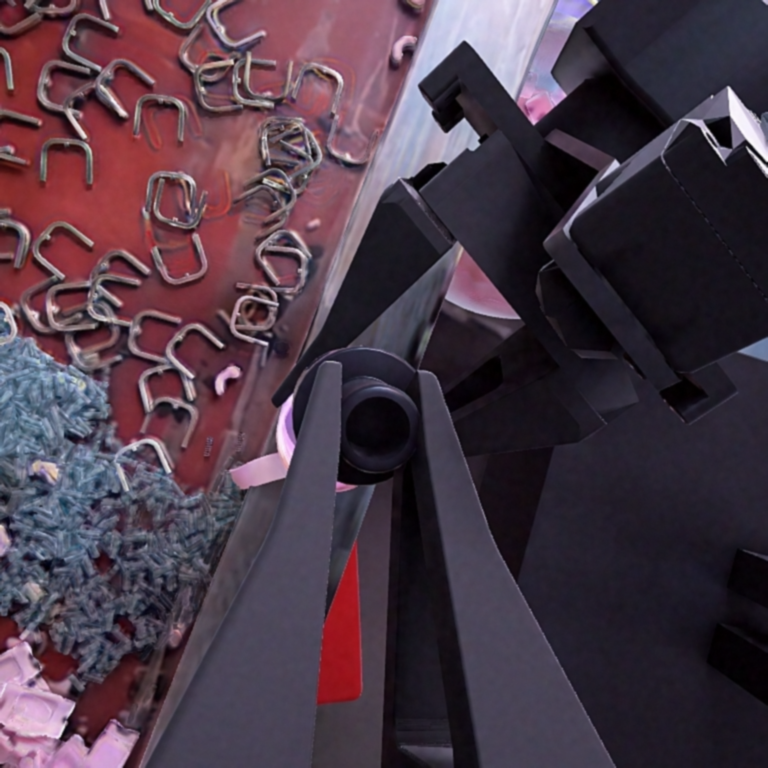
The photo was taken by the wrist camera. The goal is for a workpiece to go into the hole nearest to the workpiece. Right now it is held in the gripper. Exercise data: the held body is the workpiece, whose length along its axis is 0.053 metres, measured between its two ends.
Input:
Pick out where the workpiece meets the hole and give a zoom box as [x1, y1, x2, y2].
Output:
[140, 250, 460, 570]
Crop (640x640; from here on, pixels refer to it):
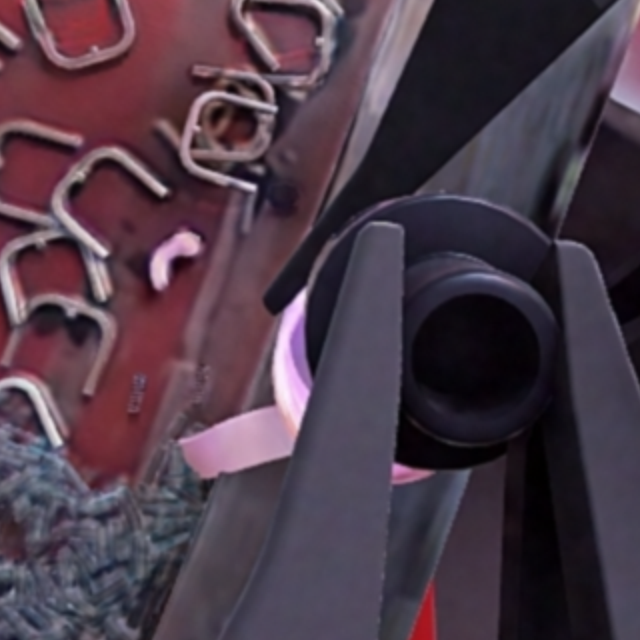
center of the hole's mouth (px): [387, 372]
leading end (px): [417, 309]
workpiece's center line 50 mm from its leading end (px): [471, 354]
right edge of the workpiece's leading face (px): [528, 308]
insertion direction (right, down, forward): [-0.15, -0.02, 0.99]
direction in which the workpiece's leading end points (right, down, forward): [-0.14, -0.04, 0.99]
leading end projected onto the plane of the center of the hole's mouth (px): [405, 301]
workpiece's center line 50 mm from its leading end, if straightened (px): [473, 344]
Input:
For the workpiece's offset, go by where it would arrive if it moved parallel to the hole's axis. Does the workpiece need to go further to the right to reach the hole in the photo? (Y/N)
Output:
N
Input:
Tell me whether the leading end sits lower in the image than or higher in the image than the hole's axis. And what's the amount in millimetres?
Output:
higher, 9.6 mm
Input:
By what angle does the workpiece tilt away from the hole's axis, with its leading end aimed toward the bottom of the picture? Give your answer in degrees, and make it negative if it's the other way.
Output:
-1
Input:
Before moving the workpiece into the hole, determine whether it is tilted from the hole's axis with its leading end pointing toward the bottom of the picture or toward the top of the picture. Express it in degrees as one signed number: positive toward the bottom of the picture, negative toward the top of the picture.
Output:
-1
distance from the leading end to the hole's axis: 9.9 mm
